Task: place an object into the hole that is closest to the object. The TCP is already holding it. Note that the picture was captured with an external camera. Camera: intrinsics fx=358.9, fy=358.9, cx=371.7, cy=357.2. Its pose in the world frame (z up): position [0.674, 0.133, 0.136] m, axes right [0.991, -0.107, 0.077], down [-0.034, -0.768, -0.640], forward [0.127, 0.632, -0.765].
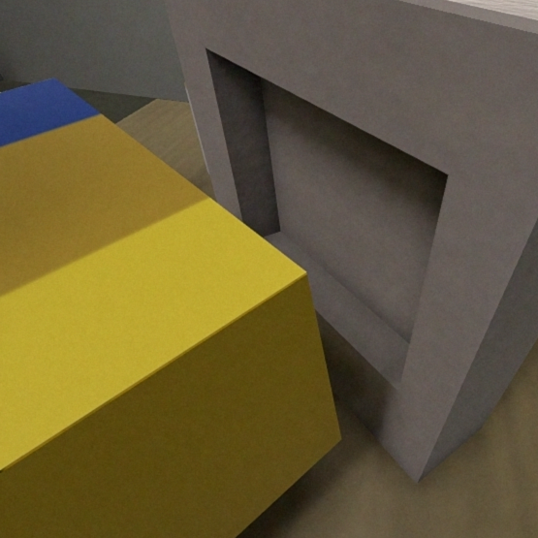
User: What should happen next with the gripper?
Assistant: Swing the object's back end 9.6 degrees up in the image, pivoting on its leading end. Shift the object 3.7 mm up in the image and 0.6 mm away from the camera. Then push it straight in.
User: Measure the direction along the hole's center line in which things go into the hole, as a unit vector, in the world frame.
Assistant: [0.83, 0.55, 0.00]
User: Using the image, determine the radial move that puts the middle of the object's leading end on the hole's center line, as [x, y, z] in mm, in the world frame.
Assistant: [-1.5, 2.2, 2.7]
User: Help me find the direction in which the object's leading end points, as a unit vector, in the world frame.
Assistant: [0.77, 0.63, 0.14]
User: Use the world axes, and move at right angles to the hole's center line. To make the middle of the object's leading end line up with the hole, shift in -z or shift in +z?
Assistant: +z
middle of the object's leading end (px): (209, 272)
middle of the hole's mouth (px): (304, 223)
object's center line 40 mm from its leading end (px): (20, 380)
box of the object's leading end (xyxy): [54, 77, 341, 439]
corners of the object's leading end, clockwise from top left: (54, 77), (306, 272), (341, 439), (175, 273)
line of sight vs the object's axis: 79.2 degrees
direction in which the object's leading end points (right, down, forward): [0.70, -0.59, 0.39]
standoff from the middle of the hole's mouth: 27.5 mm
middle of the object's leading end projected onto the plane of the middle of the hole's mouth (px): (310, 237)
